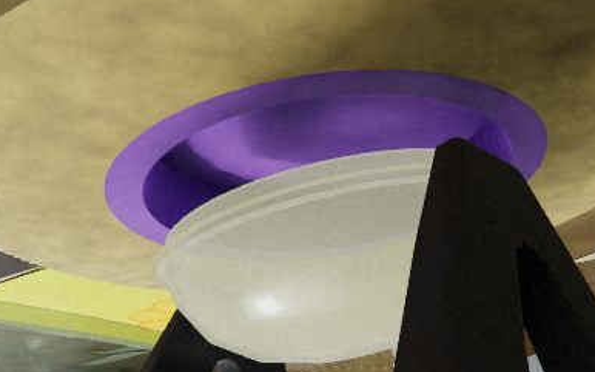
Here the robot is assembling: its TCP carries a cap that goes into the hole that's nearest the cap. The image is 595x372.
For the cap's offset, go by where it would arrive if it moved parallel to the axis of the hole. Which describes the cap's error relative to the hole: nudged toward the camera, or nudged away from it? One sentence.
It's nudged toward the camera.
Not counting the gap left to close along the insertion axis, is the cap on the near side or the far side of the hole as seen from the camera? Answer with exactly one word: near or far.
near
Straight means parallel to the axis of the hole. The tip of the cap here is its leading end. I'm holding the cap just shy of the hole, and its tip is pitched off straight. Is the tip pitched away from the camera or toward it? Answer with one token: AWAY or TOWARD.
TOWARD
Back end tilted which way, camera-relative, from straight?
Away from the camera.
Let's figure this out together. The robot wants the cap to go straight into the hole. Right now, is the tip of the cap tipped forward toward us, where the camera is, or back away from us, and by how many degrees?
Forward toward us, 4 degrees.
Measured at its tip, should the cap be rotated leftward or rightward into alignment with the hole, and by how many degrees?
Rightward, 5°
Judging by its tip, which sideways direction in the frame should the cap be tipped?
Right
